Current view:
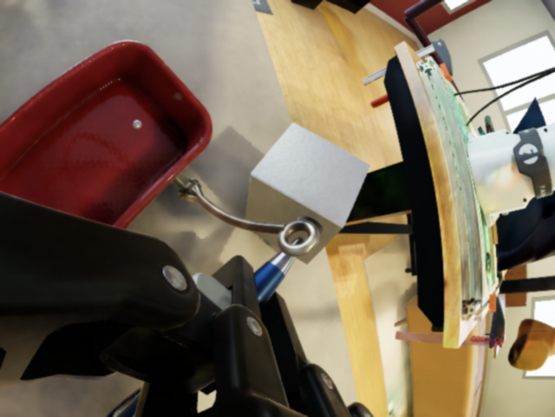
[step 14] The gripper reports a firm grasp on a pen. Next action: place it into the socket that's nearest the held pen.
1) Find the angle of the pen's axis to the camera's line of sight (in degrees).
68°

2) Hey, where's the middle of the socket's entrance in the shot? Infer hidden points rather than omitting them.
(310,225)

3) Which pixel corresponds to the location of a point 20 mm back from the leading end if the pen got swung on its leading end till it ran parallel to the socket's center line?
(275,284)

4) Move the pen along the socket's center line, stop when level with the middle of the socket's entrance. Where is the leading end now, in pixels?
(304,233)

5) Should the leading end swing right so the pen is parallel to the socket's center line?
No

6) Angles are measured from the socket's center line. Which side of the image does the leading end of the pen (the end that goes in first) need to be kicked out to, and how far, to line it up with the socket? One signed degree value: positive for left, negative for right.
10°

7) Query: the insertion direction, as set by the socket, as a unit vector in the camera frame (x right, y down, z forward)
[0.49, -0.73, 0.47]

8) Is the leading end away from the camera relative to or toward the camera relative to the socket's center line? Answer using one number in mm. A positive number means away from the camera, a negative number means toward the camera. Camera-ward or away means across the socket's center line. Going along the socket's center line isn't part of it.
+7.9

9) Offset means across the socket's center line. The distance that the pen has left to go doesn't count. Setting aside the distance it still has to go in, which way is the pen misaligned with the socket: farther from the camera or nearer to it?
Farther

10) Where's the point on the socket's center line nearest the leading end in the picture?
(307,231)

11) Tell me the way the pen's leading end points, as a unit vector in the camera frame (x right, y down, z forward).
[0.63, -0.67, 0.39]

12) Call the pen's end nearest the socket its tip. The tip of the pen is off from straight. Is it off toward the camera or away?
toward

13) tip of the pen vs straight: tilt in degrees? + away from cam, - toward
-3°

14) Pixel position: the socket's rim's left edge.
(297,218)
